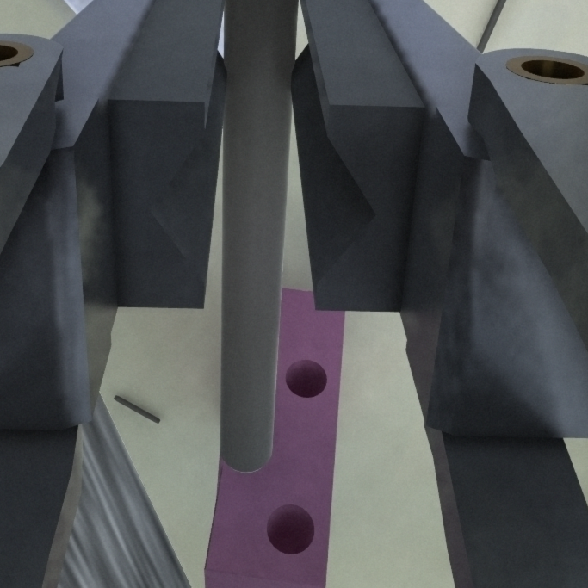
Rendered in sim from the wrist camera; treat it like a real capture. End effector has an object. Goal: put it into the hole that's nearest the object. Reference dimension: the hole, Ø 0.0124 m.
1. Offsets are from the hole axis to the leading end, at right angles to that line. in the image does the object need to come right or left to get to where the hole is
right
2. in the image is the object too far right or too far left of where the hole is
too far left
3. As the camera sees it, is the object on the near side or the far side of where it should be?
the near side
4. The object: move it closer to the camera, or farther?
Farther
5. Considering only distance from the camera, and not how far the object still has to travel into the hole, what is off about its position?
It is too close to the camera
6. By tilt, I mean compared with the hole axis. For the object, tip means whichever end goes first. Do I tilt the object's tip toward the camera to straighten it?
No.
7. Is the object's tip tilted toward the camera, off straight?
Yes.
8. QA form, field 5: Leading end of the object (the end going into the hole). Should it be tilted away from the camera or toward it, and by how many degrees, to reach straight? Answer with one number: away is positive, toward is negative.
14°
